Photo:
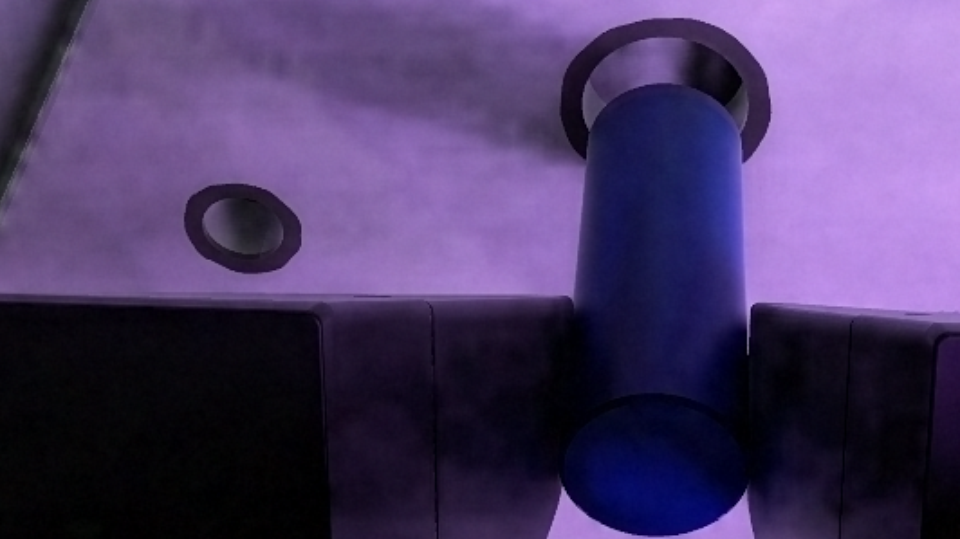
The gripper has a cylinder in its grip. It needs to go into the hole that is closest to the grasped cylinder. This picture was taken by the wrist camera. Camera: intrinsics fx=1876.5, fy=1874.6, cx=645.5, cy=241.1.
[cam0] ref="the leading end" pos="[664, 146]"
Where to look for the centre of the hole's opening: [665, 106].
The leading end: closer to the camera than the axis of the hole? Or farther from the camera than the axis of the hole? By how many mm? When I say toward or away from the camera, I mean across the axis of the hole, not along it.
farther, 3 mm
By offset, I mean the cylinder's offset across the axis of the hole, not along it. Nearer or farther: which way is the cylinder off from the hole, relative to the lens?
Farther
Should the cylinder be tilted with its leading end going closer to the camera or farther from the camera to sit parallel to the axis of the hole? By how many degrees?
closer, 5 deg
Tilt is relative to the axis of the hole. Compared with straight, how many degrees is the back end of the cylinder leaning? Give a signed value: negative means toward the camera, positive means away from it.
-5°
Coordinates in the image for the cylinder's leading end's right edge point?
[741, 148]
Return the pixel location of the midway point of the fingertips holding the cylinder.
[675, 342]
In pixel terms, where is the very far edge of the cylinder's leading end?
[663, 210]
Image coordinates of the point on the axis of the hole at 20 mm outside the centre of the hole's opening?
[662, 230]
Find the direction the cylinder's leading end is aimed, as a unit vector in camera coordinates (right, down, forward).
[0.02, -0.58, 0.81]
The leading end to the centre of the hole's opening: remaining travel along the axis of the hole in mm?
3 mm
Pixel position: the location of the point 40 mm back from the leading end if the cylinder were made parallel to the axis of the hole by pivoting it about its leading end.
[659, 426]
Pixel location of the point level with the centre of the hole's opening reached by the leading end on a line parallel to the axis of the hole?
[665, 128]
